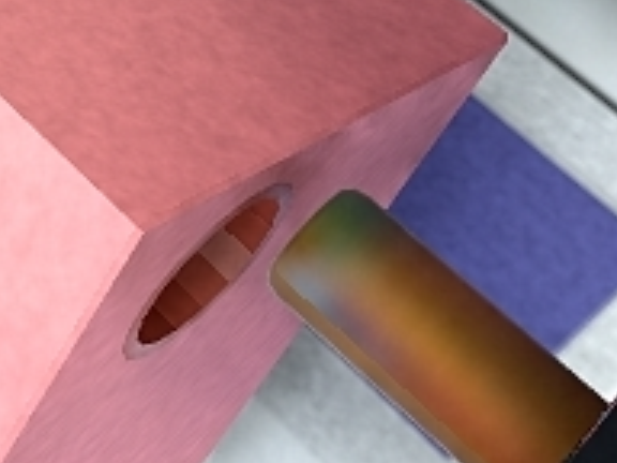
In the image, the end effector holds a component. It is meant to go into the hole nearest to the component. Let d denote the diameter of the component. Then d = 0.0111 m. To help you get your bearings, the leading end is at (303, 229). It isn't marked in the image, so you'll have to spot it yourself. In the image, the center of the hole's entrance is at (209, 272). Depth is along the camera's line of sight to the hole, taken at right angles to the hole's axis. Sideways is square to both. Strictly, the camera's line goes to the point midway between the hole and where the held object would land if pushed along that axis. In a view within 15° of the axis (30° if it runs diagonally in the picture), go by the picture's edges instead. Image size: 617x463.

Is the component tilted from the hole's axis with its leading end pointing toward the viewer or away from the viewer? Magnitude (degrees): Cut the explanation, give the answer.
8° toward
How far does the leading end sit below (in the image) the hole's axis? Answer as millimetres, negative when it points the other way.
-7.9
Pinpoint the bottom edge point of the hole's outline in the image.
(139, 345)
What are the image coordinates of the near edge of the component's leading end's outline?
(300, 224)
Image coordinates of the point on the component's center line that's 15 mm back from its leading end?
(451, 361)
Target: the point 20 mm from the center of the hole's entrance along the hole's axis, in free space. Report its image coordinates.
(399, 452)
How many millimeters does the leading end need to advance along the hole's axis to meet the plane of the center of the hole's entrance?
3.1 mm
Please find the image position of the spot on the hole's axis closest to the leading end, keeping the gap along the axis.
(236, 298)
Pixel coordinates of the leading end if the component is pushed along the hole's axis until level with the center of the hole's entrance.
(275, 203)
